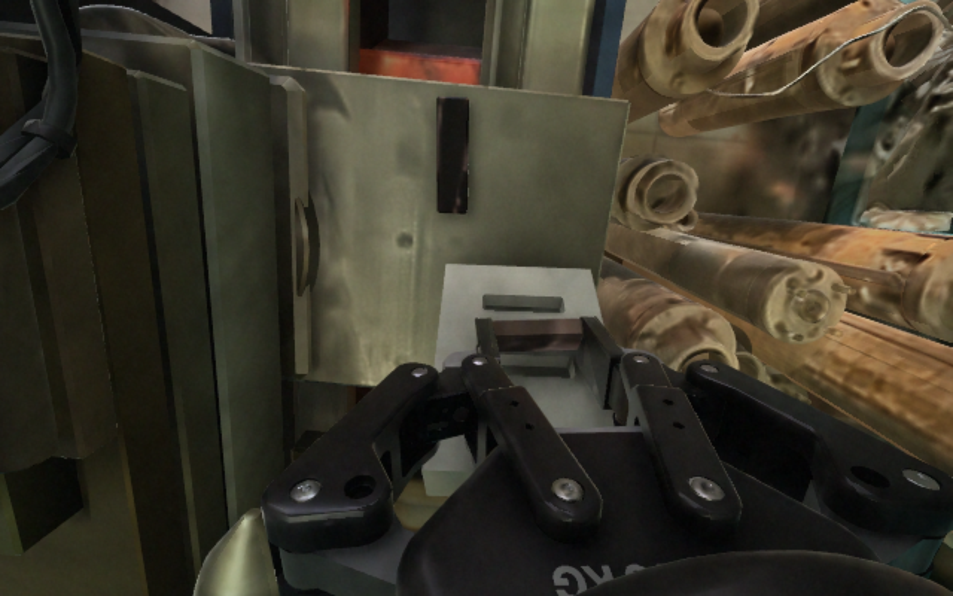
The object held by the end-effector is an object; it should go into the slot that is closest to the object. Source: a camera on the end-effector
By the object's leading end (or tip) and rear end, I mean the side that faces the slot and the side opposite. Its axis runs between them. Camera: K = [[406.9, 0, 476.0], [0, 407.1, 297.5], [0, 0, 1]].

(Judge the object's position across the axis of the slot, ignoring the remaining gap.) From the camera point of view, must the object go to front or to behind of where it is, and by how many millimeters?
To front, 8 mm
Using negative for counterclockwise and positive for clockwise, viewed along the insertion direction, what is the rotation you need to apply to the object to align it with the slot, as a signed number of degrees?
+4°
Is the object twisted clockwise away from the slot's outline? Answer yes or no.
No
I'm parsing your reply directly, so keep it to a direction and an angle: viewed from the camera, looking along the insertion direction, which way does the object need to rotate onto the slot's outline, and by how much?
clockwise 4°
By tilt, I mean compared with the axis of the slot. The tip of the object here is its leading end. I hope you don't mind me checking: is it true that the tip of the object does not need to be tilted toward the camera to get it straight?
No
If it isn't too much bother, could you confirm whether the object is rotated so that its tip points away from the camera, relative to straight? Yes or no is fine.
Yes
